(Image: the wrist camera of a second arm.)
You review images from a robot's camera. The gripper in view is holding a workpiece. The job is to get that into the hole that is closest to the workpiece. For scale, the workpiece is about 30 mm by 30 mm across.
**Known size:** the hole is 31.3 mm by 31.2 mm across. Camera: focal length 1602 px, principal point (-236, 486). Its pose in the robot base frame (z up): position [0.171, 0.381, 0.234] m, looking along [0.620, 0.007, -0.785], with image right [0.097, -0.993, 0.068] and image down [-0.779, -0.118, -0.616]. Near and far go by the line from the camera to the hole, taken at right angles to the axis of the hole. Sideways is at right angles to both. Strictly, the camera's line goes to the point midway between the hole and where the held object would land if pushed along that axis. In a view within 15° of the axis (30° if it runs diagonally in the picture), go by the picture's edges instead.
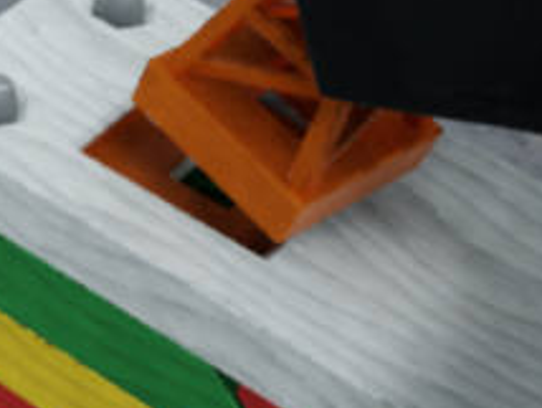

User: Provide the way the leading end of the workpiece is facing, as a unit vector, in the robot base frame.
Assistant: [0.09, 0.10, -0.99]
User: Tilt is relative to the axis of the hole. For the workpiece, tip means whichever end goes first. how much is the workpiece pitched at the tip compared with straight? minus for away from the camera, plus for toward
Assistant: -3.4°
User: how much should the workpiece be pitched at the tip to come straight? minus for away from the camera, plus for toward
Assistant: +3.4°
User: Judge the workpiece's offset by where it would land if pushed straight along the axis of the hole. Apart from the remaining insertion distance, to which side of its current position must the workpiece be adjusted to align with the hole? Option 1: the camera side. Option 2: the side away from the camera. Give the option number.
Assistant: 2
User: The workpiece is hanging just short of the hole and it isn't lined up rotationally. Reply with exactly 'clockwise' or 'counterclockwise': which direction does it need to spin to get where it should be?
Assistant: counterclockwise
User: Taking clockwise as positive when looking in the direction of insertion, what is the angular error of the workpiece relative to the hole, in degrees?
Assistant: 11.7°
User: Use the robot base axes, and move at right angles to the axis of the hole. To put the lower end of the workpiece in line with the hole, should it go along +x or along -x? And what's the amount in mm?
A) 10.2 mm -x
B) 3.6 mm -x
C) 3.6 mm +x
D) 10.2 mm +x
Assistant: C
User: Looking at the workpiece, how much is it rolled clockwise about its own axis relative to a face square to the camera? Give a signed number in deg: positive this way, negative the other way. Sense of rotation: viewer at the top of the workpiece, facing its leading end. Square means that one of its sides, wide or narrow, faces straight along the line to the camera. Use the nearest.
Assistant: 23.4
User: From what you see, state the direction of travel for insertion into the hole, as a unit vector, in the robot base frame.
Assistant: [0.00, 0.00, -1.00]
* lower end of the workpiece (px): (272, 136)
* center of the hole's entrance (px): (226, 147)
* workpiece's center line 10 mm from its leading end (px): (303, 83)
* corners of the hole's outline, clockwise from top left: (73, 145), (192, 50), (377, 150), (265, 257)
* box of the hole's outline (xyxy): [73, 50, 377, 257]
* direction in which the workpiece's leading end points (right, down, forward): [-0.16, 0.53, 0.84]
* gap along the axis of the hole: 5.7 mm
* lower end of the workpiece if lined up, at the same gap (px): (238, 116)
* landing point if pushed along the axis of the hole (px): (260, 167)
